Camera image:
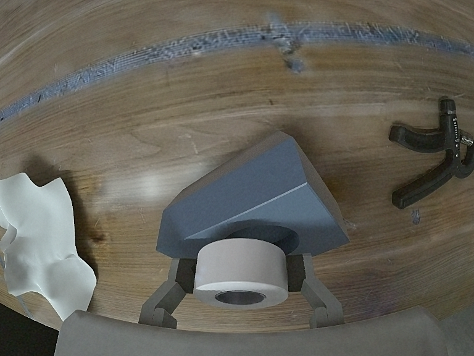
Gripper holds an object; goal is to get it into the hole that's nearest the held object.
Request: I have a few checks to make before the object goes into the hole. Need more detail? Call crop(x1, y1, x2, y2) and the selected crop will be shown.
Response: crop(130, 140, 340, 350)
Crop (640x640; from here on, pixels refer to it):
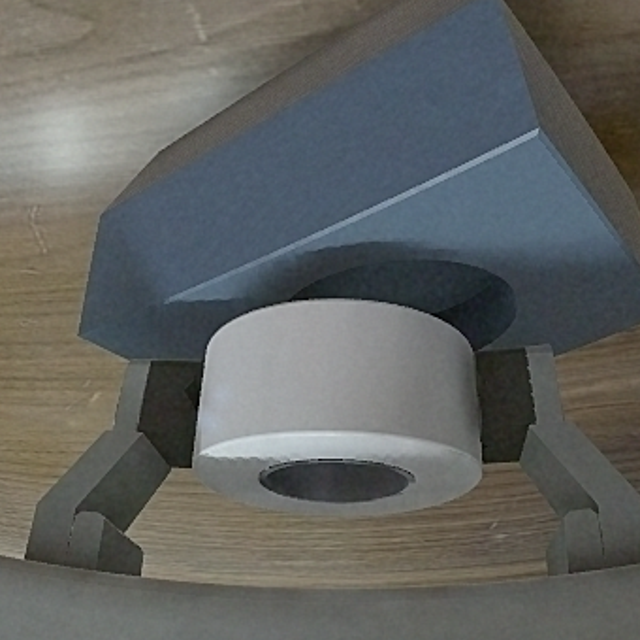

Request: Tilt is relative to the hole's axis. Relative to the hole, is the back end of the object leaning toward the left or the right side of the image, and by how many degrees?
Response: Toward the left side, 3 degrees

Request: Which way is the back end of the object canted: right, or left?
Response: It's canted left.

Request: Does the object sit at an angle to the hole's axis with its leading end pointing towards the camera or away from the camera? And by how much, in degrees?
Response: Away, 2°

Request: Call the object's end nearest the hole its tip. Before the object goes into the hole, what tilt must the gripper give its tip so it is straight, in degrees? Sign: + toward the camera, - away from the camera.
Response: +2°

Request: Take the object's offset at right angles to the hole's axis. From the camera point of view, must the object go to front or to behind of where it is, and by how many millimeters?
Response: To behind, 12 mm

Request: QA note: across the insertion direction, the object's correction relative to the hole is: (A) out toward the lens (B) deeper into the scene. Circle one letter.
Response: B

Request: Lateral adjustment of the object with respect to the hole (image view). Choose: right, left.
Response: Right

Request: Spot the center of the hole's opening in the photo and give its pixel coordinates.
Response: (398, 323)

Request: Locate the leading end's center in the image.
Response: (339, 365)

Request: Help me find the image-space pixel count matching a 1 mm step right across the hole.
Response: 4.5

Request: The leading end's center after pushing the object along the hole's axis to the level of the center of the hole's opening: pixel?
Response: (337, 302)
